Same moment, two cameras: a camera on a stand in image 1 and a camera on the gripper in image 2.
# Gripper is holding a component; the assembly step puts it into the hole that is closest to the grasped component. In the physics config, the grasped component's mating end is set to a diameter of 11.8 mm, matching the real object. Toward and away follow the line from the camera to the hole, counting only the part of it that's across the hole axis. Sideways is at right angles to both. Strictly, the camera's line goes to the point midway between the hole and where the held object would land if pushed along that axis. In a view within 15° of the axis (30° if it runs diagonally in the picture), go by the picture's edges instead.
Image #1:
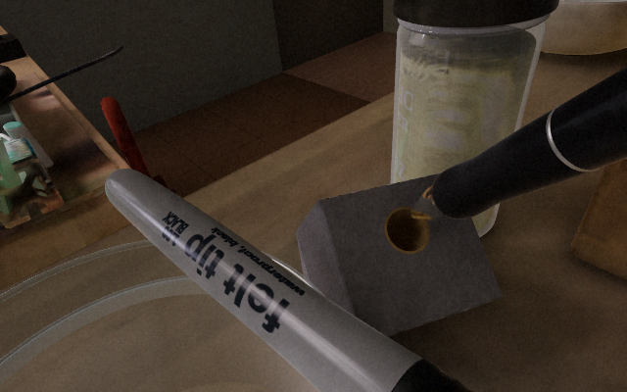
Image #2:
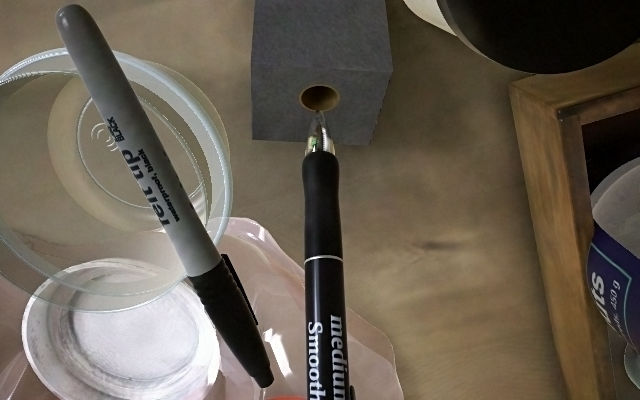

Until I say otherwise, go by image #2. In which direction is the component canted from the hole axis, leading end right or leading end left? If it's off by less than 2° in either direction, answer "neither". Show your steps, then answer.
Leading end at (318, 112)
50 mm back along its center line: (323, 255)
If it were straight, that would be at (321, 251)
The difference has a component of 2.3 px right
At about 3.55 px/mm, that's 2.3 / 3.55 = 0.6 mm
Its rear end leans asin(0.6 / 50) = 1° that way, so its leading end points left
=> neither

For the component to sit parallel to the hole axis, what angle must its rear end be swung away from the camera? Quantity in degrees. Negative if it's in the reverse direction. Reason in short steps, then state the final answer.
If it were straight, the component would be seen about 50° from end-on
It's seen about 54° from end-on
Its rear end leans 54 - 50 = 4° away from the camera, so its leading end points towards the camera
=> -4

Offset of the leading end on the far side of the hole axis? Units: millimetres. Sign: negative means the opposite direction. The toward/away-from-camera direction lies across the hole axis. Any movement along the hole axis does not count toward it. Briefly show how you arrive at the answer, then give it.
Image #2: leading end at (318, 112), hole at (319, 98)
Image #1: leading end at (414, 213), hole at (407, 229)
Let g be the gap along the axis, d the offset away from image #2's camera, and s the offset to the right in image #2
s ≈ -0.4 mm
In image #2 it looks 4.3 mm out along the axis: 0.75 g + 0.66 d = 4.3
In image #1 it looks -2.8 mm across the axis (down is positive): 0.99 d + 0.11 s = -2.8
Solving: g = 8.2 mm, d = -2.8 mm
=> -2.8
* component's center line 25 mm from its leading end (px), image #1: (469, 187)
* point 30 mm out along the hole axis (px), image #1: (464, 198)
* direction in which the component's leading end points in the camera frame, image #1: [-0.24, 0.26, 0.93]
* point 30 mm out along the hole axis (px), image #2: (320, 172)
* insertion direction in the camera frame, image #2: [-0.02, -0.86, 0.50]
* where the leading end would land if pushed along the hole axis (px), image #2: (318, 93)
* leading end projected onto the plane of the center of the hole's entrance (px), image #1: (402, 221)
